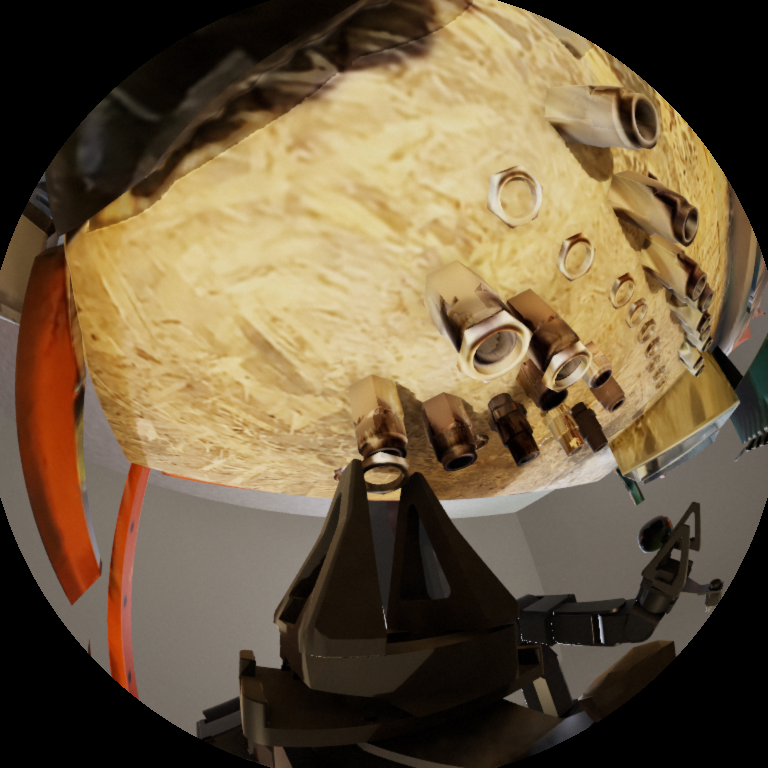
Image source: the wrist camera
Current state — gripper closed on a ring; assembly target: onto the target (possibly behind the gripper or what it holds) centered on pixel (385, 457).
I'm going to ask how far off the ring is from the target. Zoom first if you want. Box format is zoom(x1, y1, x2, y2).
zoom(320, 420, 420, 520)
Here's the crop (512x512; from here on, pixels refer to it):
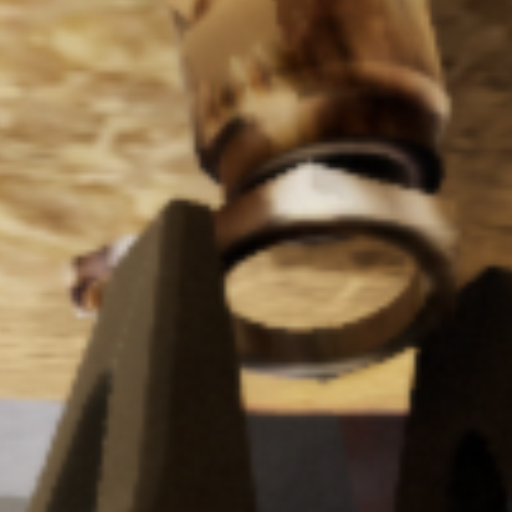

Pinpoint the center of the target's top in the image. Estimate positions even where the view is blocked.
[335, 193]

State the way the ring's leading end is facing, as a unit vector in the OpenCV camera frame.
[-0.12, -0.55, 0.83]

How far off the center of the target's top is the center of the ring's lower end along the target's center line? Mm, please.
8 mm

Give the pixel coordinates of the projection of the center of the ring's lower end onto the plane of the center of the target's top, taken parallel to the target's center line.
[301, 197]

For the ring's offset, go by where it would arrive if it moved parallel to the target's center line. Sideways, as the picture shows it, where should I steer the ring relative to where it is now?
Further right

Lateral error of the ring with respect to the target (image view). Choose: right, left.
Left

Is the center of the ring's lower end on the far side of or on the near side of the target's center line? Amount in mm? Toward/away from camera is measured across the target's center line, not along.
near side, 1 mm

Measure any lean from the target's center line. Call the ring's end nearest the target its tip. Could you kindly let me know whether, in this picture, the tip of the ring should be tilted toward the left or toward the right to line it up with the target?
The tip should be tilted toward the left.

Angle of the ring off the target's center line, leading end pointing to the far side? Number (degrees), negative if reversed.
+13.0

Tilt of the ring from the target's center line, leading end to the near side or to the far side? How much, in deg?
far side, 13.0°

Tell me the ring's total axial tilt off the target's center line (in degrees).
13.2°
